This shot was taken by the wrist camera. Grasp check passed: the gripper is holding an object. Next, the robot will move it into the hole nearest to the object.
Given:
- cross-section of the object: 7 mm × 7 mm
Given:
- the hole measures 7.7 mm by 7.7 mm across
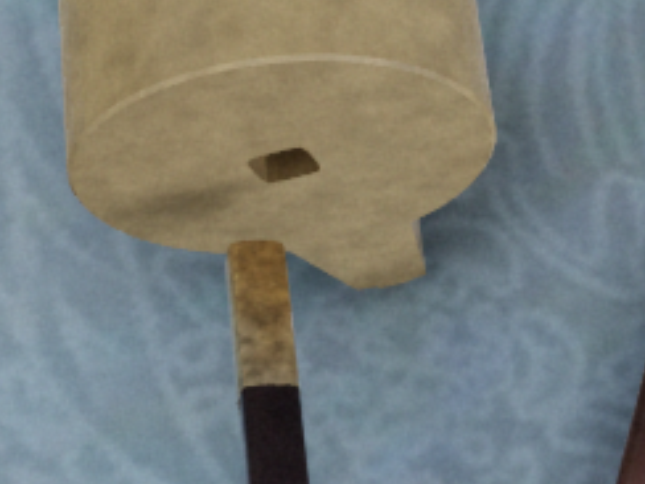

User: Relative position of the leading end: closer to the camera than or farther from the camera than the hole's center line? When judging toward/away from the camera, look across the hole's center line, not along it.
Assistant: farther
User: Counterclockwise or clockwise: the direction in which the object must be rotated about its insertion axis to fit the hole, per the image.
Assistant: counterclockwise
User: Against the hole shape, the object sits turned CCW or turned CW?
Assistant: CW
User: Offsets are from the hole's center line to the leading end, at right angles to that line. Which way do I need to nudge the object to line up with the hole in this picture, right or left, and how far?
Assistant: Right, 4.6 mm
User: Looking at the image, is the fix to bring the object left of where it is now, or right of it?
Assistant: The fix is to bring it right.
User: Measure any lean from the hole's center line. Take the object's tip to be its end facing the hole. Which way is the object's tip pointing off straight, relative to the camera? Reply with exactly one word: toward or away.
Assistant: away
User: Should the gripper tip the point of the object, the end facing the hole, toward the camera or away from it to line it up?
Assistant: Toward the camera
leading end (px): (254, 253)
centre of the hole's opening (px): (284, 165)
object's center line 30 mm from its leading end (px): (275, 460)
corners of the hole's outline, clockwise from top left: (243, 160), (302, 145), (324, 170), (265, 184)
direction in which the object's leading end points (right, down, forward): [-0.13, -0.75, 0.65]
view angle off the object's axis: 51°
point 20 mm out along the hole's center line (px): (299, 316)
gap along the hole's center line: 9.9 mm
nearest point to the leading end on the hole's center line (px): (291, 239)
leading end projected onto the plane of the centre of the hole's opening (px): (247, 180)
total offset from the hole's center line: 5.6 mm
